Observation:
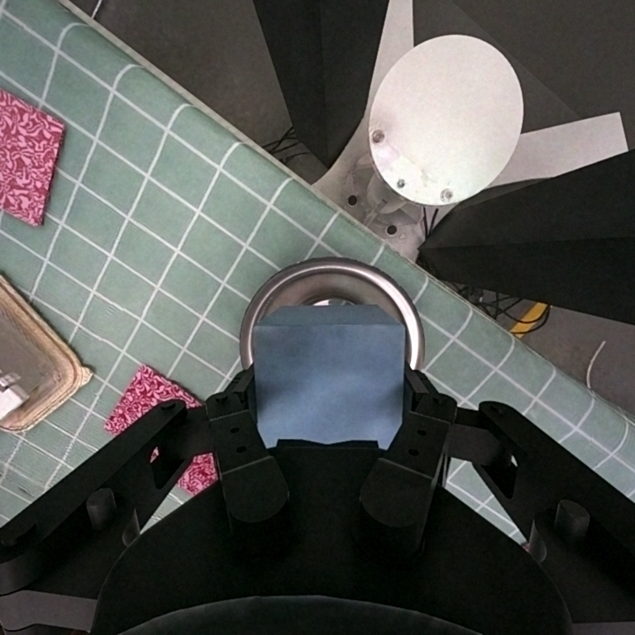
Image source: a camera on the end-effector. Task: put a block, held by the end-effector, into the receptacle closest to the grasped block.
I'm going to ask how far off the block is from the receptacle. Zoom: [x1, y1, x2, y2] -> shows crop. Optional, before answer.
[200, 150, 580, 530]
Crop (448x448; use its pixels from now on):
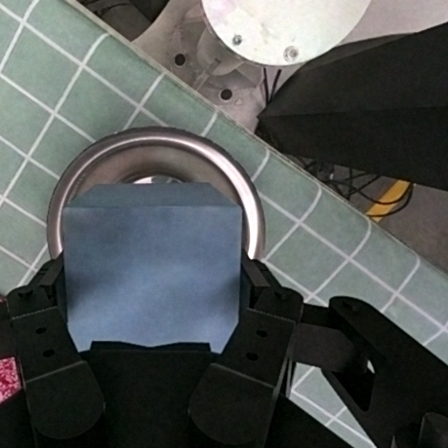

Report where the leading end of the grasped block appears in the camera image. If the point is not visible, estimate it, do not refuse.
[152, 241]

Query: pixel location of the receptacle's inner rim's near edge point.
[157, 128]

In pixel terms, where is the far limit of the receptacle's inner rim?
[150, 332]

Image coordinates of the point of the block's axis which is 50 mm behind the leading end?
[152, 276]

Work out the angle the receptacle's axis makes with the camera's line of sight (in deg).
20°

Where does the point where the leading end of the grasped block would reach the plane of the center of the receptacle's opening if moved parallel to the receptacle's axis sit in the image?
[153, 238]

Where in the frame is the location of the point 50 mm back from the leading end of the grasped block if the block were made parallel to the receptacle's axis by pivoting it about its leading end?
[151, 281]

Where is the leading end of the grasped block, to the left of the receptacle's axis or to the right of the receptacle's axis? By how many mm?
left, 1 mm

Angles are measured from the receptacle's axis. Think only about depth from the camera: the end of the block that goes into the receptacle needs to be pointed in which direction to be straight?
Toward the camera

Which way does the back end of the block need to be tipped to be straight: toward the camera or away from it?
The back end needs to be tipped away from the camera.

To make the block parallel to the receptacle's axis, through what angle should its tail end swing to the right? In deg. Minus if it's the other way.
-1

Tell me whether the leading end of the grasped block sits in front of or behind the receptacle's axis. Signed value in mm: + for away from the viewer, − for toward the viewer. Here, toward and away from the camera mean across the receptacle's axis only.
0

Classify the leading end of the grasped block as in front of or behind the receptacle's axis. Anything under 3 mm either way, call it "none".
none
